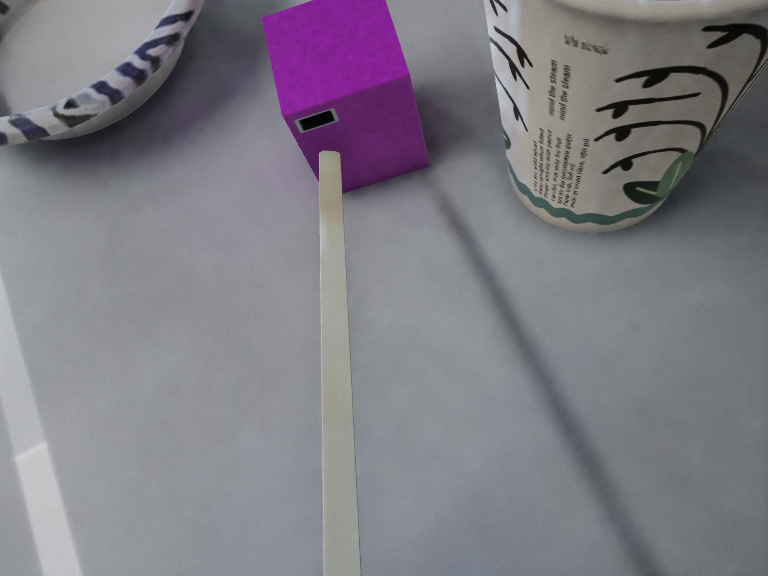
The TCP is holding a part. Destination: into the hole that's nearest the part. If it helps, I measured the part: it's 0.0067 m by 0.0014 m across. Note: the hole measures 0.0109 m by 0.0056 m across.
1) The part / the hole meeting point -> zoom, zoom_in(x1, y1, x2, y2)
zoom_in(230, 100, 380, 250)
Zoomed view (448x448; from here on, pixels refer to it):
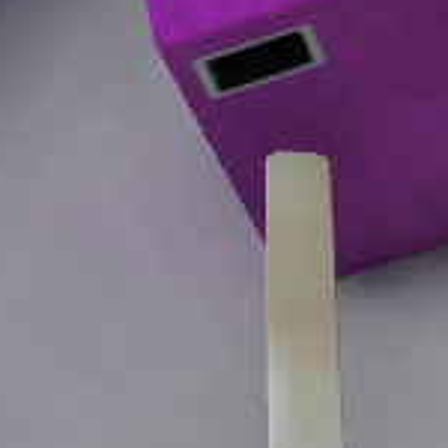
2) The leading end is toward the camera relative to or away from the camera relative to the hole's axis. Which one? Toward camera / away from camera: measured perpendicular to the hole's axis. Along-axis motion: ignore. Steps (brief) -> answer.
Leading end at (297, 156), hole at (259, 61)
Gap along the axis ≈ 12.3 mm
Pushed straight in, it lands at (275, 65)
Its miss has a component of 7.2 px away from the camera
Scale that way ≈ 6.21 px/mm
Offset = 7.2 / 6.21 = 1.2 mm
Final answer: Away
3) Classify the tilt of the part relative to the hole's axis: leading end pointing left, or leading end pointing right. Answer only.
Right
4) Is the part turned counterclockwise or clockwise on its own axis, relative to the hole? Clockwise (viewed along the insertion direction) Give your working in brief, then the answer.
Across its leading end, its midline runs from (266, 155) to (328, 157)
Matched to the hole, that would run from (268, 163) to (327, 148)
So it's rolled about 19° clockwise
Final answer: Clockwise
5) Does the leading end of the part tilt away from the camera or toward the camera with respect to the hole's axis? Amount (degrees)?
Away, 18 degrees
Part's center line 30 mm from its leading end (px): (303, 346)
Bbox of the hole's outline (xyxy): [203, 29, 314, 92]
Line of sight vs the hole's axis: 50 degrees
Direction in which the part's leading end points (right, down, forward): [-0.08, -0.75, 0.66]
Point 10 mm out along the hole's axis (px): (277, 135)
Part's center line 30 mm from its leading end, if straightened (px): (355, 398)
